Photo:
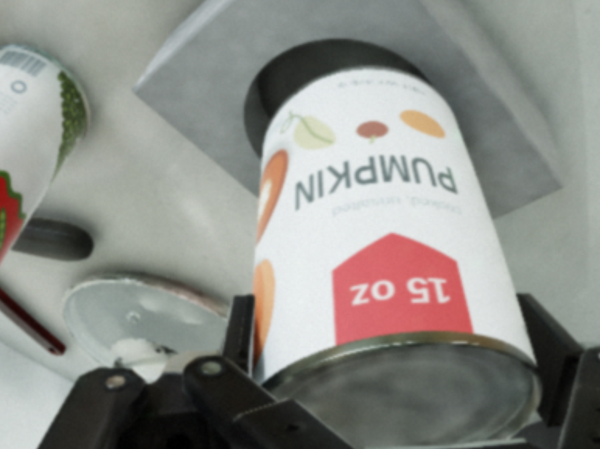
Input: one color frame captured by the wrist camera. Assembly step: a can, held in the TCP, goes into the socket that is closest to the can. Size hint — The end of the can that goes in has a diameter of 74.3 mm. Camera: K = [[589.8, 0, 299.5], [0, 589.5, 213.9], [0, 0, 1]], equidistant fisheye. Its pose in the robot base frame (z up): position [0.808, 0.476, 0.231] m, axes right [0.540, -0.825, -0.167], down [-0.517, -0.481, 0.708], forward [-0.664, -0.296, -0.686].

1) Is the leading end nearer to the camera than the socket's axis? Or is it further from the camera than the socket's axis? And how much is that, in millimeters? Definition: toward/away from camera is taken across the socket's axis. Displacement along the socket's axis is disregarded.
Further, 1 mm
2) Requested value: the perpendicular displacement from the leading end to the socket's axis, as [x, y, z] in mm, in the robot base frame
[-3.3, 8.0, 0.0]
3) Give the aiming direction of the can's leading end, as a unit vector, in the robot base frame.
[-0.14, 0.11, -0.98]
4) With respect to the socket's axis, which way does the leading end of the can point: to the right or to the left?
Left
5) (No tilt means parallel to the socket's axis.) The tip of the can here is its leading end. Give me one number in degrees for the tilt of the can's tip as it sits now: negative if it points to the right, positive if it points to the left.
+10°
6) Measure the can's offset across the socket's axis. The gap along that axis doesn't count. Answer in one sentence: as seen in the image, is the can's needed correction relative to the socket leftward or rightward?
Its needed correction is leftward.
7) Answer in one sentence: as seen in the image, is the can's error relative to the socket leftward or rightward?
Its error is rightward.
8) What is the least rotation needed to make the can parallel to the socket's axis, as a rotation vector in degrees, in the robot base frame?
[-7, -8, 0]
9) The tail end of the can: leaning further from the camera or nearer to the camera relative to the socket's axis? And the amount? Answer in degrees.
Nearer, 4°
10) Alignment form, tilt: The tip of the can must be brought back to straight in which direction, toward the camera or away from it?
The tip must be brought back 4° toward the camera.
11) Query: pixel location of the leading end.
(361, 150)
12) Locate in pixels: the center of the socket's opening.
(342, 127)
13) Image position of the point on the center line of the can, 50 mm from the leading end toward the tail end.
(375, 246)
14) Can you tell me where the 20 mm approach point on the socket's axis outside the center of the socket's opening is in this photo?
(336, 160)
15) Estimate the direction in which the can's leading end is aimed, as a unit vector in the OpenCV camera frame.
[-0.01, -0.68, 0.74]
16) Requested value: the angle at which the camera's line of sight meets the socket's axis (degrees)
38°
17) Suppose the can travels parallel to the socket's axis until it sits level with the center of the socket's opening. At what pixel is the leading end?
(363, 133)
